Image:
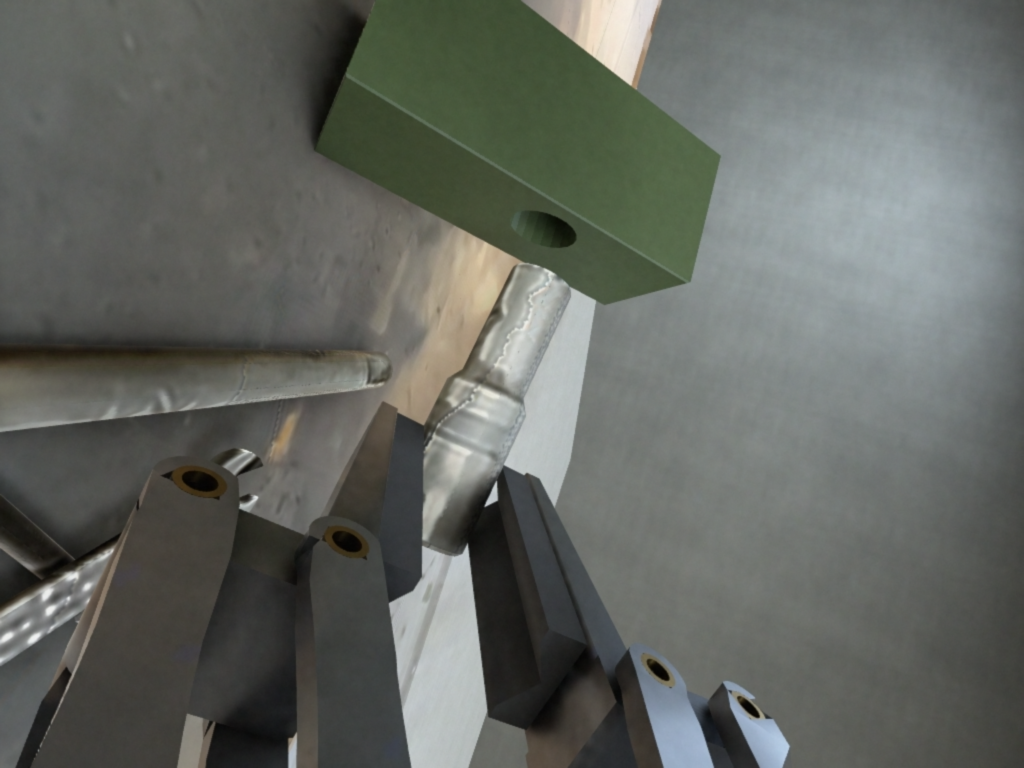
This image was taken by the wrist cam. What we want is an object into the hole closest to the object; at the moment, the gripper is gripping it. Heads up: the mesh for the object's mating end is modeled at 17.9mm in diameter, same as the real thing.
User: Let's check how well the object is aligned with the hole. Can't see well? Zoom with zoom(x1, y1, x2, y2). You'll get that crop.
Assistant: zoom(350, 170, 810, 630)
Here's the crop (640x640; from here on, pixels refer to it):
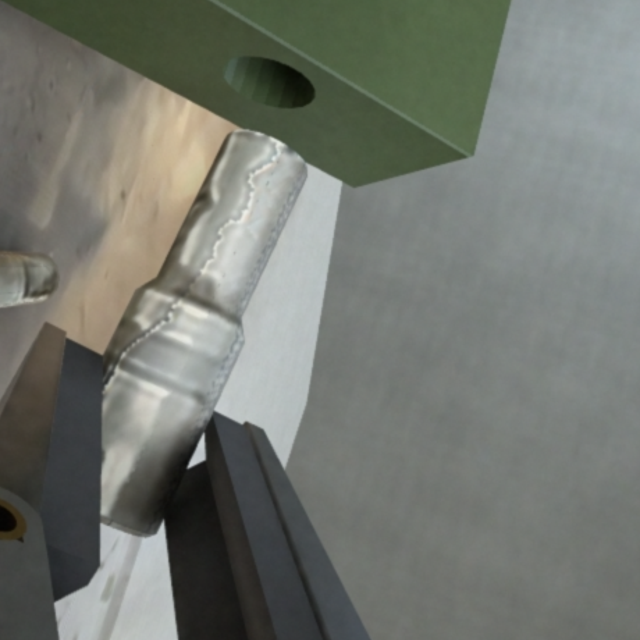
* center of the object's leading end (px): [267, 153]
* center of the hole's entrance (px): [268, 83]
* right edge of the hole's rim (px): [315, 97]
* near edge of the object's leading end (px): [273, 136]
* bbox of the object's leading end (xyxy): [226, 128, 309, 177]
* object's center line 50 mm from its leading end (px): [157, 384]
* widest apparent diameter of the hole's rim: 95 px
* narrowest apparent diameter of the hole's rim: 45 px
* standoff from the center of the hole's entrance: 14 mm
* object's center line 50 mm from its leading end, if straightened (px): [194, 398]

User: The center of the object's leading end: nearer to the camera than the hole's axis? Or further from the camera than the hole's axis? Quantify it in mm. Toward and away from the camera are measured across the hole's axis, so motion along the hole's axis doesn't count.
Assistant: 0 mm

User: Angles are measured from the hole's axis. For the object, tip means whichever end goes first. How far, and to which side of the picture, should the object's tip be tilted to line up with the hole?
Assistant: 8.4° to the left

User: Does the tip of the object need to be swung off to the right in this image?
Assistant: No.

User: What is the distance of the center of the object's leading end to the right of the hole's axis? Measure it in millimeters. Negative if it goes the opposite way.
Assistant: 4

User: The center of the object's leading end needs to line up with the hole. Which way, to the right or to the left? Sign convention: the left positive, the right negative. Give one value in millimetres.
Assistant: 4
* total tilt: 8.5°
